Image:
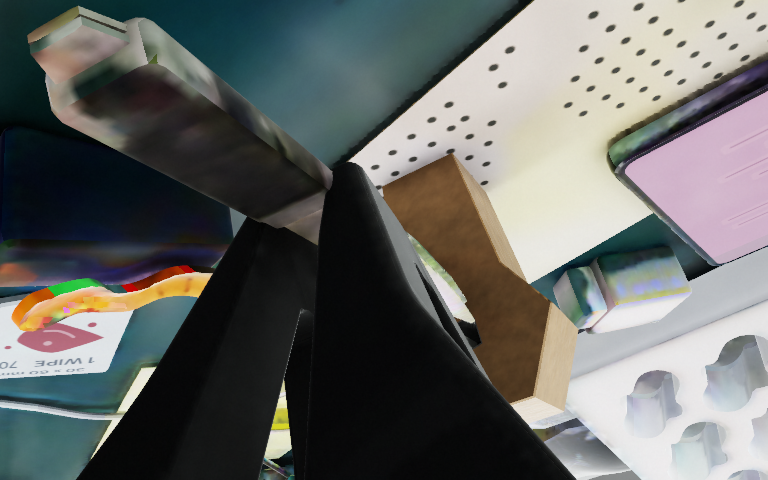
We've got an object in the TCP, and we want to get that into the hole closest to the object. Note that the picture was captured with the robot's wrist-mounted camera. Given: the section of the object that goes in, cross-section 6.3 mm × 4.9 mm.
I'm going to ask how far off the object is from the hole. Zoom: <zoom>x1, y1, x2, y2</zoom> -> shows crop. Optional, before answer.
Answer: <zoom>410, 250, 540, 380</zoom>
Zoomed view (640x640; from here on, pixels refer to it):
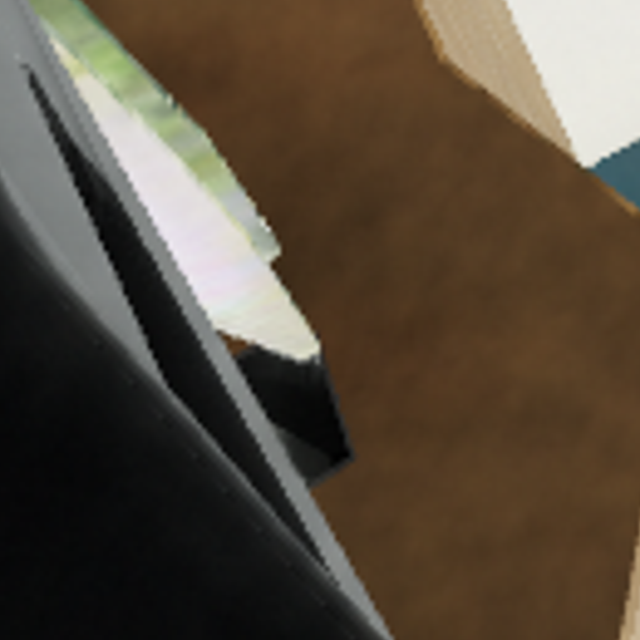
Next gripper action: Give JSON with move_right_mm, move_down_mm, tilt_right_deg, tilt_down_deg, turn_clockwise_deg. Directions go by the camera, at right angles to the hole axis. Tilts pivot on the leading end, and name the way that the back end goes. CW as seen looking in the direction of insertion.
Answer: {"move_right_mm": -4.2, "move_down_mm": 4.0, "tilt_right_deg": -9, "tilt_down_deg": -7, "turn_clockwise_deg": 3}
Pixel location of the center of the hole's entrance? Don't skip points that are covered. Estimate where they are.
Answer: (275,419)
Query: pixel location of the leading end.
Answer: (287,299)
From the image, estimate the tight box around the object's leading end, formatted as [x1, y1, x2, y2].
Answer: [252, 238, 323, 361]
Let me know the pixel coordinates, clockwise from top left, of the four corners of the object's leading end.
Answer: (252,249), (278,238), (323,350), (296,361)
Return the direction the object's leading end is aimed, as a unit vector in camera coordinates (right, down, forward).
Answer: [0.30, 0.23, 0.93]
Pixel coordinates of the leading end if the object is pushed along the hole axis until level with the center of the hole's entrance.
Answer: (345,339)
